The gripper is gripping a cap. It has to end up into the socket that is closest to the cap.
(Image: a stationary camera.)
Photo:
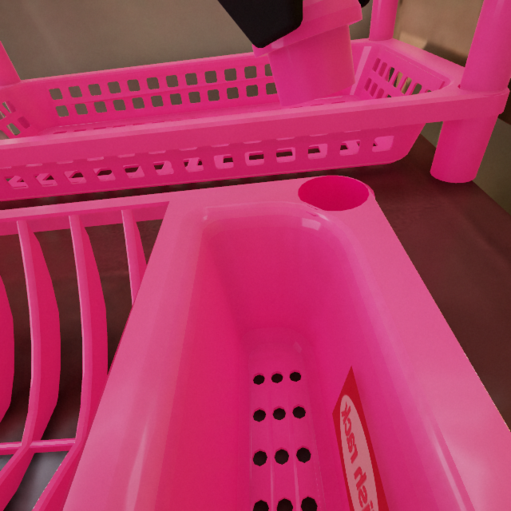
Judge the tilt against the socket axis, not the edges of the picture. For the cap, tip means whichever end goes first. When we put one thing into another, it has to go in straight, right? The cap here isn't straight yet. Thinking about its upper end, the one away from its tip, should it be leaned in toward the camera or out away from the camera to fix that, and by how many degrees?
In toward the camera, 9 degrees.
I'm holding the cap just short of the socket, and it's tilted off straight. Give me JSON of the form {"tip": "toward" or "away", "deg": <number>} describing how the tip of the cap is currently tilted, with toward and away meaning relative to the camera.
{"tip": "toward", "deg": 9}
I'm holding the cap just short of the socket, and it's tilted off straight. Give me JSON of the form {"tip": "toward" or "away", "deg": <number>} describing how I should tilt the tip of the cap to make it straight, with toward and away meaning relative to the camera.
{"tip": "away", "deg": 9}
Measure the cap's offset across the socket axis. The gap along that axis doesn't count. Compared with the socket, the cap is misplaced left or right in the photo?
Left
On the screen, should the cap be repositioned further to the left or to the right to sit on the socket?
It should be repositioned further to the right.
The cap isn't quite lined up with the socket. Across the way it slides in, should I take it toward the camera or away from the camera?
toward
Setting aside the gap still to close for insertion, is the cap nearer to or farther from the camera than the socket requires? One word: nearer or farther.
farther
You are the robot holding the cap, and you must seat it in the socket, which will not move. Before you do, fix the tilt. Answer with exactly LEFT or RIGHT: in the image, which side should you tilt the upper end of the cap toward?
RIGHT
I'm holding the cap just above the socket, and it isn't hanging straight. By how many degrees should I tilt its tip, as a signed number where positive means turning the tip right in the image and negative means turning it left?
-13°
